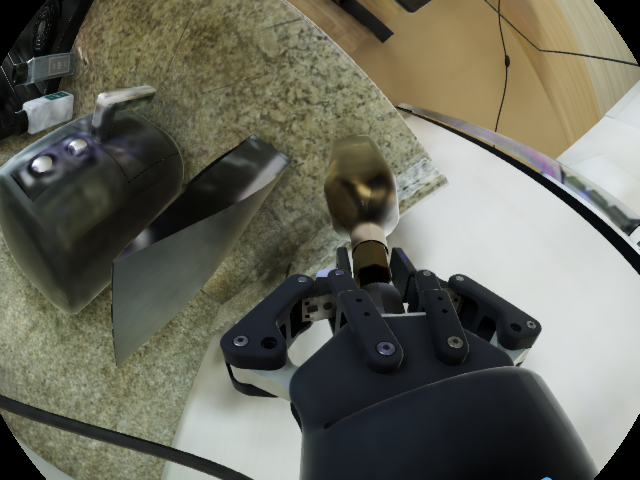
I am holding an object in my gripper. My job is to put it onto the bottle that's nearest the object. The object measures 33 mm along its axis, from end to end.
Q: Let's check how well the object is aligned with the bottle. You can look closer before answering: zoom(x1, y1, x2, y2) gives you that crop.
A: zoom(320, 230, 420, 330)
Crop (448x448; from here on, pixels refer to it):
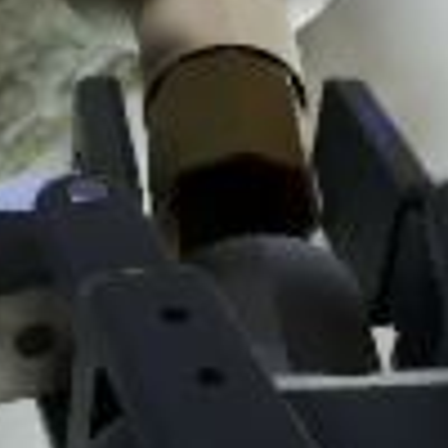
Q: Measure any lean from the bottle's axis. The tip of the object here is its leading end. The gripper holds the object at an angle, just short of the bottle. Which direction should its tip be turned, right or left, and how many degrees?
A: Right, 4 degrees
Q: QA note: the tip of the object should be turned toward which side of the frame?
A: Right
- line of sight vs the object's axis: 47°
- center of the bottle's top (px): (238, 219)
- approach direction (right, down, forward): [0.08, -0.56, 0.83]
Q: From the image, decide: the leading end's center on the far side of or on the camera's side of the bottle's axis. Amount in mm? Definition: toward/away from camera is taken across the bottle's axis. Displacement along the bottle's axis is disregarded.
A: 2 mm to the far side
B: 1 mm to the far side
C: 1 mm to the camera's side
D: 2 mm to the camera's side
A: A
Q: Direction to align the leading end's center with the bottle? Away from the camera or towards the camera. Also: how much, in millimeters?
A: 2 mm towards
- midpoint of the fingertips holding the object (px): (215, 131)
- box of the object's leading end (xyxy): [132, 230, 357, 387]
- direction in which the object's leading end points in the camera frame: [0.02, -0.54, 0.84]
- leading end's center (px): (246, 314)
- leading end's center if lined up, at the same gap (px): (247, 306)
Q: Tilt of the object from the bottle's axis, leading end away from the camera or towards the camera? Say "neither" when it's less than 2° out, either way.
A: neither
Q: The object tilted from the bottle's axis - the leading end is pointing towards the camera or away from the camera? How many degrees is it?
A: 1° away
